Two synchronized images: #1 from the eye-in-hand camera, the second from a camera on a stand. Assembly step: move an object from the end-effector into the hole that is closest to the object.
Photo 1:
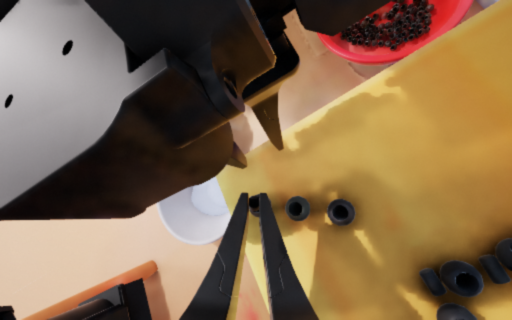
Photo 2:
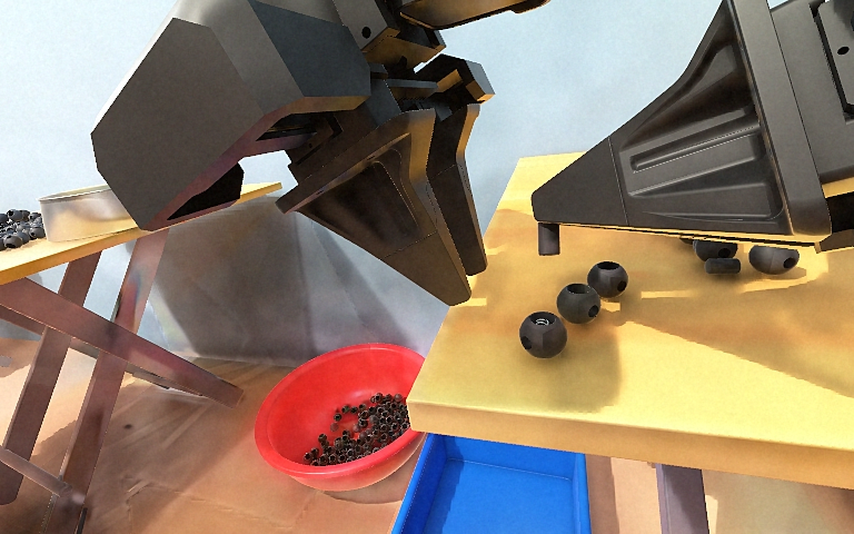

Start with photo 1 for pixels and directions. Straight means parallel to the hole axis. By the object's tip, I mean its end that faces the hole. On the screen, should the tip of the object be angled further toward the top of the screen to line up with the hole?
Yes

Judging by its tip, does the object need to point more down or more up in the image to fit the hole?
up

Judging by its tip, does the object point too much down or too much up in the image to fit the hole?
down

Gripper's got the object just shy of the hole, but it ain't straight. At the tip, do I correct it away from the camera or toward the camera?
Toward

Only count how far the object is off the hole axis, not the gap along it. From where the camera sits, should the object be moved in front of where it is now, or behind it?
behind

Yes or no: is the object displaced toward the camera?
Yes
